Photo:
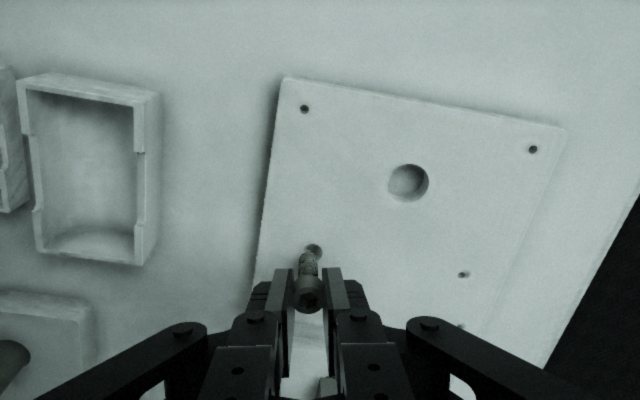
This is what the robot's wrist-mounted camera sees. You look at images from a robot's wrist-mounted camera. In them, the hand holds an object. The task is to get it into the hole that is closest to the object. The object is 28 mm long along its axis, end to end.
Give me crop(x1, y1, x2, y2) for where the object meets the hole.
crop(240, 210, 340, 310)
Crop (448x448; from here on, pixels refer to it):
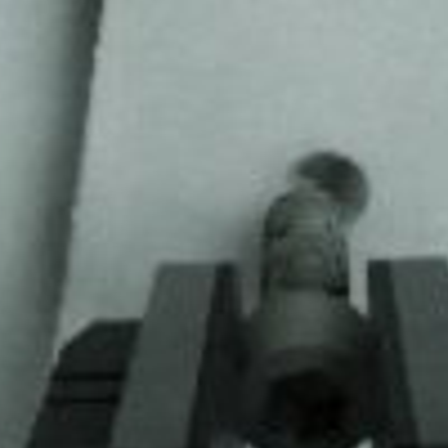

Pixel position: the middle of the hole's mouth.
[323, 193]

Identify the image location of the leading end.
[305, 224]

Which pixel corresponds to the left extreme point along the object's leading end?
[263, 224]

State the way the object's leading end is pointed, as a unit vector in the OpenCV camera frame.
[-0.03, -0.40, 0.92]

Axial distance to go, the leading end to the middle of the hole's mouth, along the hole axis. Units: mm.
3 mm

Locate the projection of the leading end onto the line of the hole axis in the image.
[323, 208]

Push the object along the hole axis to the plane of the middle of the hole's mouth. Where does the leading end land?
[305, 209]

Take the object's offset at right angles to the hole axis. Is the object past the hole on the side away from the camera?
Yes
